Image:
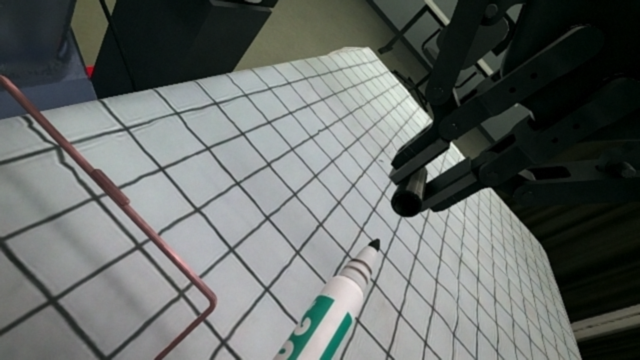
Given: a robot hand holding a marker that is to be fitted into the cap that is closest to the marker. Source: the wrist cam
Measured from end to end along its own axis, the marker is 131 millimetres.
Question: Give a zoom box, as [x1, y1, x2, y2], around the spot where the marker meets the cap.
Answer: [300, 160, 440, 300]
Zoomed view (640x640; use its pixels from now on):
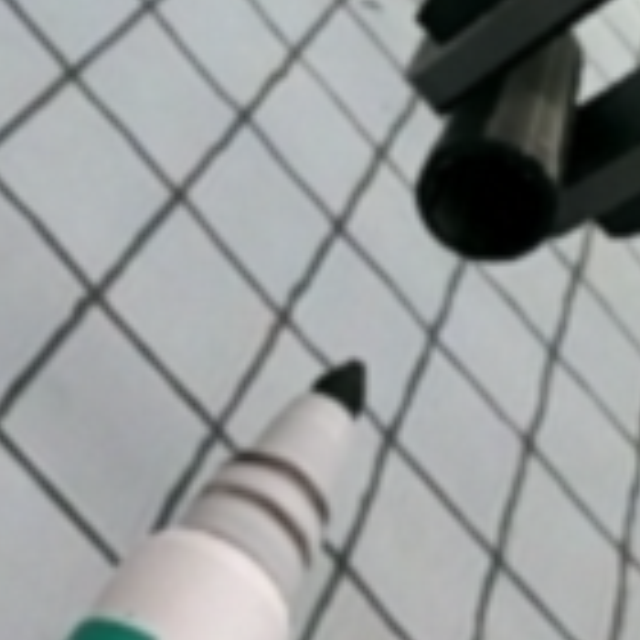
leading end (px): [359, 363]
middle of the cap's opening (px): [484, 204]
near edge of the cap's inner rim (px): [502, 157]
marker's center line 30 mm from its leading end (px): [215, 590]
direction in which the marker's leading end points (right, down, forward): [0.54, -0.54, 0.65]
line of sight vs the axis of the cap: 29.4 degrees
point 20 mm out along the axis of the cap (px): [454, 294]
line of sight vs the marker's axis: 51.4 degrees
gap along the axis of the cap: 30.3 mm
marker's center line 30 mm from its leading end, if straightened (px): [278, 562]
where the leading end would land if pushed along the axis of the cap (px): [416, 220]
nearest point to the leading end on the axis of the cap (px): [436, 348]
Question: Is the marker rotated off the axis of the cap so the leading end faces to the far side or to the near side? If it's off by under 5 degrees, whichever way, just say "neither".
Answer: near side
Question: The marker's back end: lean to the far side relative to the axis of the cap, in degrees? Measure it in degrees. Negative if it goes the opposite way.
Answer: 14.2
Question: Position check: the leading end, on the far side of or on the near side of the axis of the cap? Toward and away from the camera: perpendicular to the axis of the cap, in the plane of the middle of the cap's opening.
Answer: far side
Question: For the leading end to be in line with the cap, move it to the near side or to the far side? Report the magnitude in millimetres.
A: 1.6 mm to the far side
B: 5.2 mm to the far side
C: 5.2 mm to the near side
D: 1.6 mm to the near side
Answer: C
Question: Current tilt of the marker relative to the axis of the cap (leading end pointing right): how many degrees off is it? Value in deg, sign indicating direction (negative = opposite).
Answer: 8.4
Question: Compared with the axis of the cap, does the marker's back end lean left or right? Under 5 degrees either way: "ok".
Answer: left
